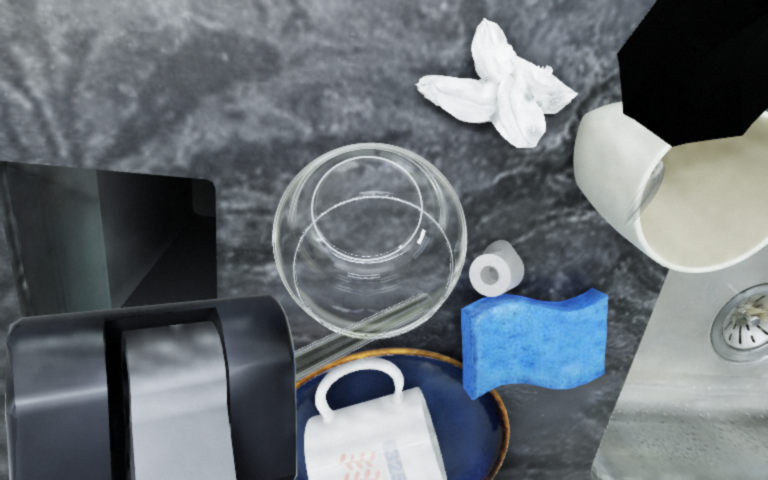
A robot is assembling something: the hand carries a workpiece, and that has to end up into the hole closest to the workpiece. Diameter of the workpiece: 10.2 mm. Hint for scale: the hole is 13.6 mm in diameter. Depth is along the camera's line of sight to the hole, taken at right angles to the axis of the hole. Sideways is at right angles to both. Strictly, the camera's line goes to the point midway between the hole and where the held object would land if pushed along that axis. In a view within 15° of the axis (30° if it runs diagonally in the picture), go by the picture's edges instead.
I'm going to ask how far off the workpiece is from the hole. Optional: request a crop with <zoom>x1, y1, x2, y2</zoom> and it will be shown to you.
<zoom>370, 200, 530, 360</zoom>
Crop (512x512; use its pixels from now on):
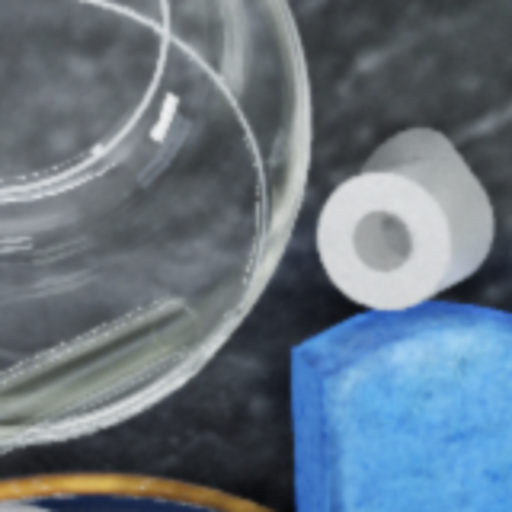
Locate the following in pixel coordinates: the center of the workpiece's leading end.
(176, 325)
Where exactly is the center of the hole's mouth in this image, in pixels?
(382, 241)
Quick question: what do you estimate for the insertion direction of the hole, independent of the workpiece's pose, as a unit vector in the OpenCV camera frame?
[0.53, -0.09, 0.84]
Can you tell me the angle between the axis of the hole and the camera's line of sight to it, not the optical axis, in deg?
22.2°
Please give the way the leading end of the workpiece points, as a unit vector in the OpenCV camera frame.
[0.52, -0.12, 0.85]
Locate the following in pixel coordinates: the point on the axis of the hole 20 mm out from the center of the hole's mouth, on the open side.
(348, 255)
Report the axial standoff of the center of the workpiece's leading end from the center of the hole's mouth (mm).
94 mm
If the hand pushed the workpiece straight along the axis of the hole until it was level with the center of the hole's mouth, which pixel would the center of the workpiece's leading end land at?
(374, 243)
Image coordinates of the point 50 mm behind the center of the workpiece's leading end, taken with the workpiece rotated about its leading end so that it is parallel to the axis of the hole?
(16, 391)
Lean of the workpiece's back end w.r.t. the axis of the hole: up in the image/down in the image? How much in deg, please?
down, 2.0°
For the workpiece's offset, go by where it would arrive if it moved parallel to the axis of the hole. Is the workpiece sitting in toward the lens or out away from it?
out
